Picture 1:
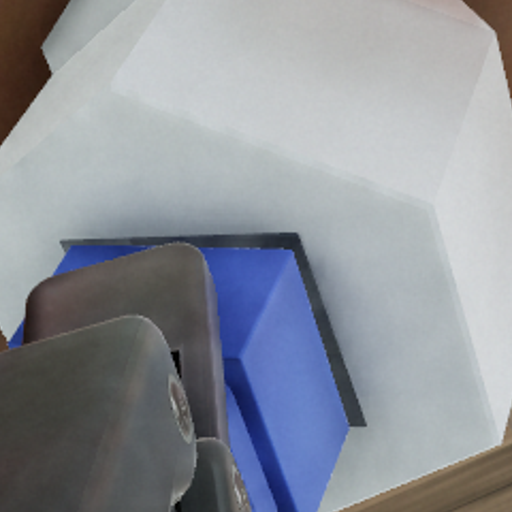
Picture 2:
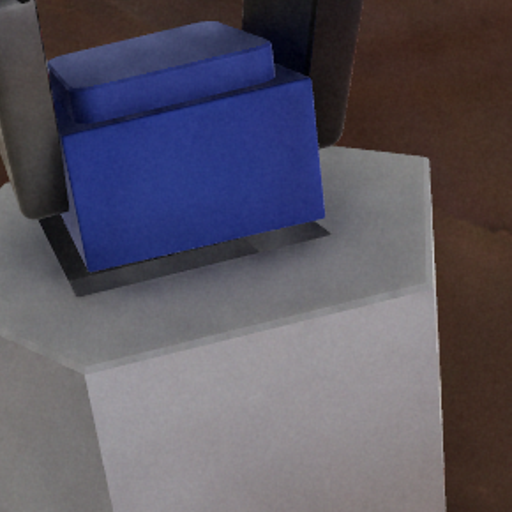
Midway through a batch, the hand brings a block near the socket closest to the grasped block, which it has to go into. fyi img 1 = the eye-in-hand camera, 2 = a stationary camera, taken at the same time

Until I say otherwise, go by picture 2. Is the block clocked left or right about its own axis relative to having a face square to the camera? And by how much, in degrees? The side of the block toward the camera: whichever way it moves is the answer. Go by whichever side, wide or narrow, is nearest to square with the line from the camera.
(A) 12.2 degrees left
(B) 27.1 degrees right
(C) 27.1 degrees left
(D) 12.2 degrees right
D

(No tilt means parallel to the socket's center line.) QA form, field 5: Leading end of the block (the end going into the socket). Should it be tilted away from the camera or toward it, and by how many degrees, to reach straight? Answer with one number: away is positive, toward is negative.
1.6°

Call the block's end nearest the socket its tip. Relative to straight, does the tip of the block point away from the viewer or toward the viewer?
toward

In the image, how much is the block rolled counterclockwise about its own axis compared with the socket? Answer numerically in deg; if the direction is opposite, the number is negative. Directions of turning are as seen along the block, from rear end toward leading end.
-2.0
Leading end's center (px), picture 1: (212, 336)
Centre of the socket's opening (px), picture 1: (214, 334)
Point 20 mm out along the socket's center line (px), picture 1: (161, 445)
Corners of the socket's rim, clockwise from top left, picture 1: (58, 239), (297, 232), (368, 427), (146, 419)
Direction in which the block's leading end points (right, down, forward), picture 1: [0.36, -0.65, 0.67]
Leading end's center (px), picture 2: (174, 208)
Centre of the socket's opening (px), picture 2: (164, 221)
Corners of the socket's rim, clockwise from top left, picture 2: (33, 210), (233, 160), (332, 234), (76, 297)
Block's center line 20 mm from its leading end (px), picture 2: (152, 77)
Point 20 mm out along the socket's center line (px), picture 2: (143, 92)
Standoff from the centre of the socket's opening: 2 mm
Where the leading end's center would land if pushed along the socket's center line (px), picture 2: (175, 220)
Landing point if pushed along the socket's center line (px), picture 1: (217, 326)
